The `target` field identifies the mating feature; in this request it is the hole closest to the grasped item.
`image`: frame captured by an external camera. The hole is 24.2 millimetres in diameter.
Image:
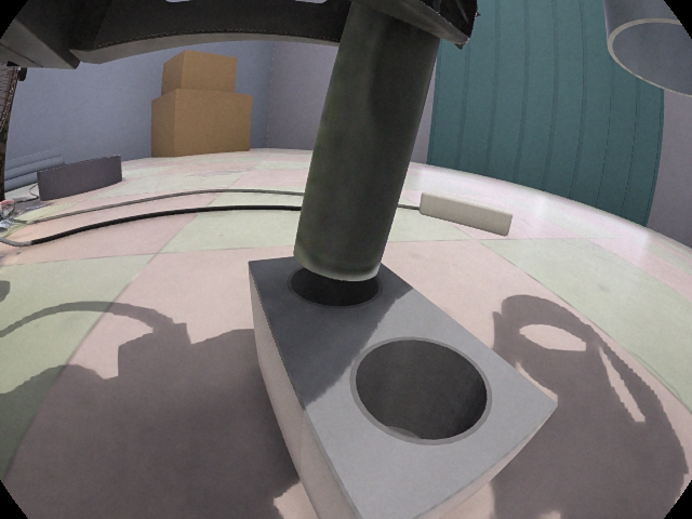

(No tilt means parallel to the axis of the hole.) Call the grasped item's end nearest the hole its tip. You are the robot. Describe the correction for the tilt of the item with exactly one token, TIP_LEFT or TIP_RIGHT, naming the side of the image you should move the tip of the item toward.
TIP_RIGHT

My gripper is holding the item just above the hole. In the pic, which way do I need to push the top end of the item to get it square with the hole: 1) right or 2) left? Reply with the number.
2

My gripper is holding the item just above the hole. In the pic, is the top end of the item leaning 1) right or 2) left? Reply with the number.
1
